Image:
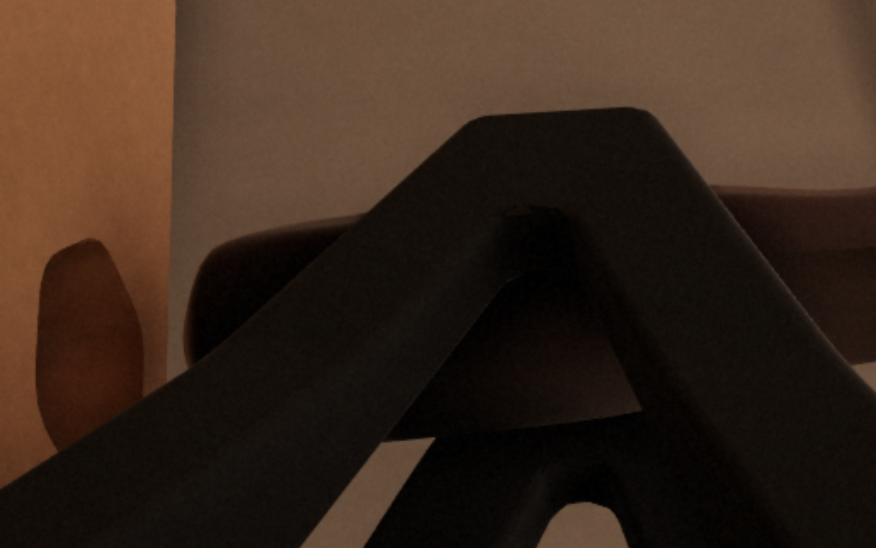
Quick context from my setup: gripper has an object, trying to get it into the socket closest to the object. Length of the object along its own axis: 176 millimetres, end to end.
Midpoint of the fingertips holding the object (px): (578, 235)
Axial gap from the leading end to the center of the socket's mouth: 6.7 mm
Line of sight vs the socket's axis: 65.7°
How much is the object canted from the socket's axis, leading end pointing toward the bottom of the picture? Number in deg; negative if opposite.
1.2
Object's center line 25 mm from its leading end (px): (499, 313)
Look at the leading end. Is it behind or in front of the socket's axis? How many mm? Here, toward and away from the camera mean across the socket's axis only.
4.9 mm behind
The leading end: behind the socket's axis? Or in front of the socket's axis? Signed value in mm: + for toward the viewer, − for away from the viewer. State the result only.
-4.9
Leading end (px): (196, 348)
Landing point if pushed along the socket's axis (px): (119, 355)
